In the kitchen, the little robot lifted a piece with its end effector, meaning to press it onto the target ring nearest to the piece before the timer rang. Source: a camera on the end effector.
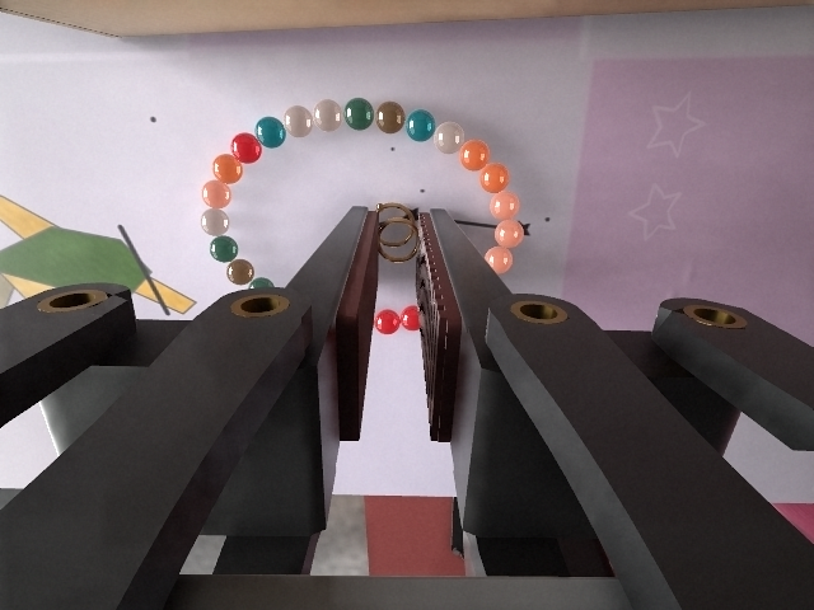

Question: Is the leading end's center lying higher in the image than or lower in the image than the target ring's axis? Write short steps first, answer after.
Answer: Leading end at (399, 238), target ring at (391, 224)
Gap along the axis ≈ 1.6 mm
Pushed straight on, it lands at (399, 237)
Its miss has a component of 12.5 px toward the bottom of the picture
Scale that way ≈ 3.51 px/mm
Offset = 12.5 / 3.51 = 3.6 mm
Answer: lower
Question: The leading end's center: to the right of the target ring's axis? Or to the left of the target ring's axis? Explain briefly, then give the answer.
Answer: Leading end at (399, 238), target ring at (391, 224)
Gap along the axis ≈ 1.6 mm
Pushed straight on, it lands at (399, 237)
Its miss has a component of 7.9 px to the right
Scale that way ≈ 3.56 px/mm
Offset = 7.9 / 3.56 = 2.2 mm
Answer: right
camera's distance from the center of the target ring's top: 12.5 cm
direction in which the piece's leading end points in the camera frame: [-0.02, -0.40, 0.92]
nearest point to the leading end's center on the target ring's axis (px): (391, 226)
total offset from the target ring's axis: 4.2 mm
